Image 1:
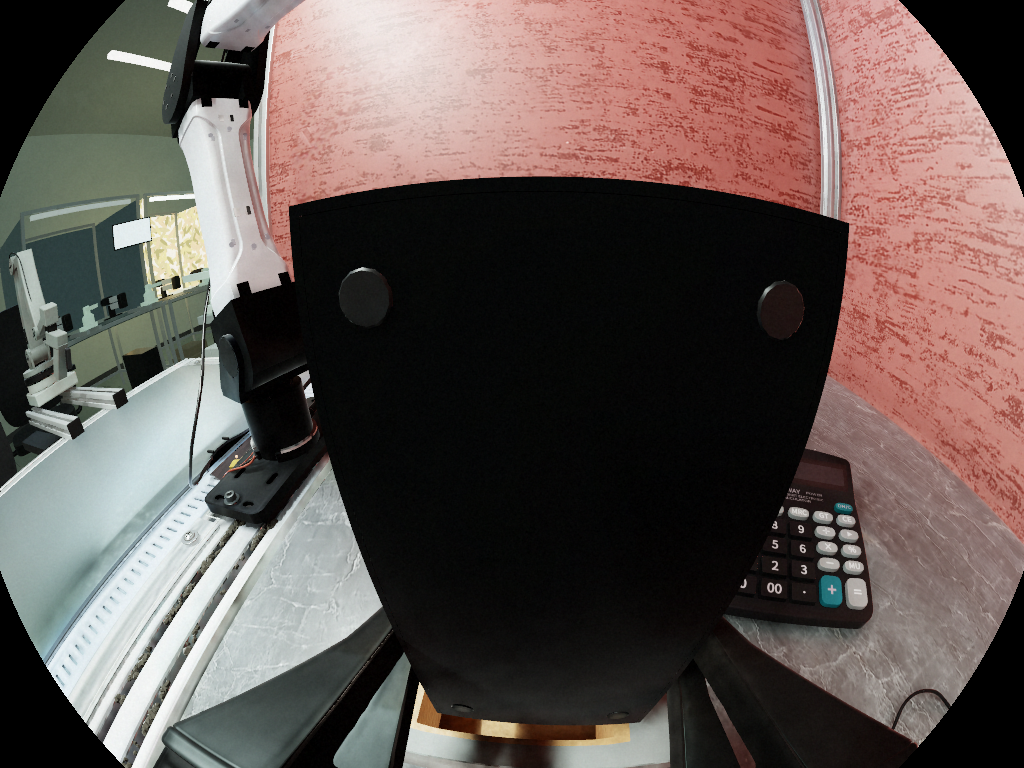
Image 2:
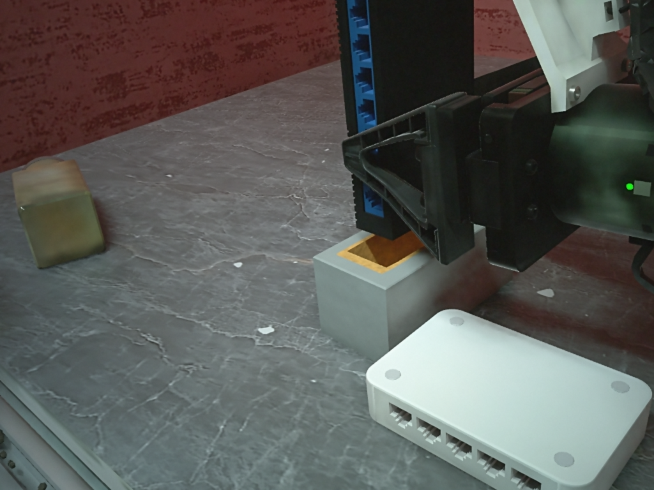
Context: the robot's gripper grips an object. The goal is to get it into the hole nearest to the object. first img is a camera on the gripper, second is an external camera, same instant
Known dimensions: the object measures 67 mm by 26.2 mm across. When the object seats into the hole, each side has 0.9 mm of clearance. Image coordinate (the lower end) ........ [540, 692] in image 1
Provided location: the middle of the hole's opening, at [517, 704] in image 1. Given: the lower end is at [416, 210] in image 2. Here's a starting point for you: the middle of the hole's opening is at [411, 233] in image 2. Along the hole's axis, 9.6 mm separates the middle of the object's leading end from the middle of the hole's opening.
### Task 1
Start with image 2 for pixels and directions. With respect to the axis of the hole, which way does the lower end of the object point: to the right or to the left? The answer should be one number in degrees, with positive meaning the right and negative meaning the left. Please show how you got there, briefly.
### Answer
Lower end at [416, 210]
50 mm back along its center line: [412, 119]
If it were straight, that would be at [414, 119]
The difference has a component of 1.9 px to the left
At about 2.04 px/mm, that's 1.9 / 2.04 = 0.9 mm
Its tail end leans asin(0.9 / 50) = 1° that way, so its lower end points to the right
Answer: +1
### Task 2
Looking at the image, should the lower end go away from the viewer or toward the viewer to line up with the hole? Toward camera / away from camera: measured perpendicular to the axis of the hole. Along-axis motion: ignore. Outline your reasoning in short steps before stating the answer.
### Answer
Image 2: lower end at [416, 210], hole at [411, 233]
Image 1: lower end at [540, 692], hole at [517, 704]
Let g be the gap along the axis, d the offset away from image 2's camera, and s the offset to the right in image 2
s ≈ 3.4 mm
In image 2 it looks 12.0 mm out along the axis: 0.89 g + 0.46 d = 12.0
In image 1 it looks 8.2 mm across the axis (right is positive): 0.82 d + 0.57 s = 8.2
Solving: g = 9.5 mm, d = 7.6 mm
Answer: toward
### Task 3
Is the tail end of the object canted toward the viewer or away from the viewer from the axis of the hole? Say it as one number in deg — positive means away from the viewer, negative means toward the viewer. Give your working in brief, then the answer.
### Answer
Lower end at [416, 210]
50 mm back along its center line: [412, 119]
If it were straight, that would be at [414, 119]
The difference has a component of 0.5 px away from the viewer
At about 0.63 px/mm, that's 0.5 / 0.63 = 0.8 mm
Its tail end leans asin(0.8 / 50) = 1° that way, so its lower end points toward the viewer
Answer: +1
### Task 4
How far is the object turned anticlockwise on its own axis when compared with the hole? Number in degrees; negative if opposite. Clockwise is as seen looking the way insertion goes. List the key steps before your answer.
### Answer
Across its lower end, its midline runs from [398, 205] to [435, 216]
Matched to the hole, that would run from [398, 205] to [436, 216]
So it's rolled about 0°
Answer: 0
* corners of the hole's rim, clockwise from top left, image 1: [432, 661], [610, 673], [613, 738], [415, 723]
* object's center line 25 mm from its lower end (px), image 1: [544, 664]
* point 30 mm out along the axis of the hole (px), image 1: [516, 677]
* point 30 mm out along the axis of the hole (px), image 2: [409, 181]
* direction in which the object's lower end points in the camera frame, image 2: [0.11, 0.88, 0.45]
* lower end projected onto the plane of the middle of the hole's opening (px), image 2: [417, 226]
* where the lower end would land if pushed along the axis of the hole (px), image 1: [539, 700]
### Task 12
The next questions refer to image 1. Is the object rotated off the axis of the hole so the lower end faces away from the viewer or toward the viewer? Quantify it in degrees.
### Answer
toward, 1 deg
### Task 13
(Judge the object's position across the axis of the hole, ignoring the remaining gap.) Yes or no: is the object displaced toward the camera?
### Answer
No
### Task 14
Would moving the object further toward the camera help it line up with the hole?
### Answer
Yes
